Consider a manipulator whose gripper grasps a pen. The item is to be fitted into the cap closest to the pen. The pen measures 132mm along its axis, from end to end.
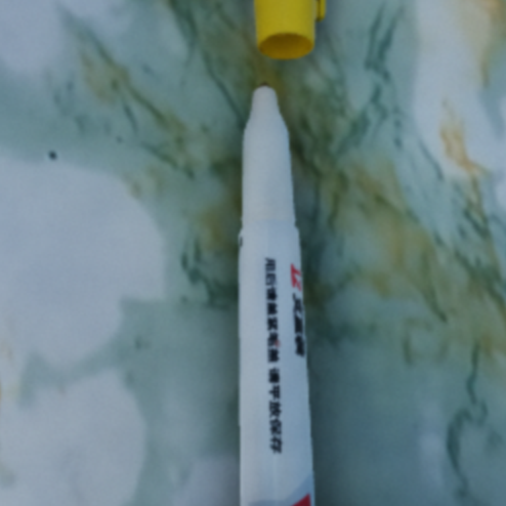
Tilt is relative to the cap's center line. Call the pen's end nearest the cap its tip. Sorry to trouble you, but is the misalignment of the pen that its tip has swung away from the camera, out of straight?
Yes

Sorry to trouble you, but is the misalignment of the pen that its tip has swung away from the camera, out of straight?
Yes

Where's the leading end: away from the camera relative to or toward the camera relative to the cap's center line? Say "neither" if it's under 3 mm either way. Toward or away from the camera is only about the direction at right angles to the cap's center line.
away

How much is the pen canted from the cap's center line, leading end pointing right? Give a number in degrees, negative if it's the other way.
-1

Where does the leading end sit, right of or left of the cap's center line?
left

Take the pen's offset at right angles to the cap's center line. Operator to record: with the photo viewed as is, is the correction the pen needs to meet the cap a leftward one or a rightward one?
Rightward
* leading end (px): (264, 83)
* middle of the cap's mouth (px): (286, 46)
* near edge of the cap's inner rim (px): (286, 33)
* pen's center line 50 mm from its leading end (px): (272, 330)
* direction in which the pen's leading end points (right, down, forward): [-0.01, -0.87, 0.49]
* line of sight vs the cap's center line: 61°
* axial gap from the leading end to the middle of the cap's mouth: 5 mm
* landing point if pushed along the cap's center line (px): (263, 57)
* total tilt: 15°
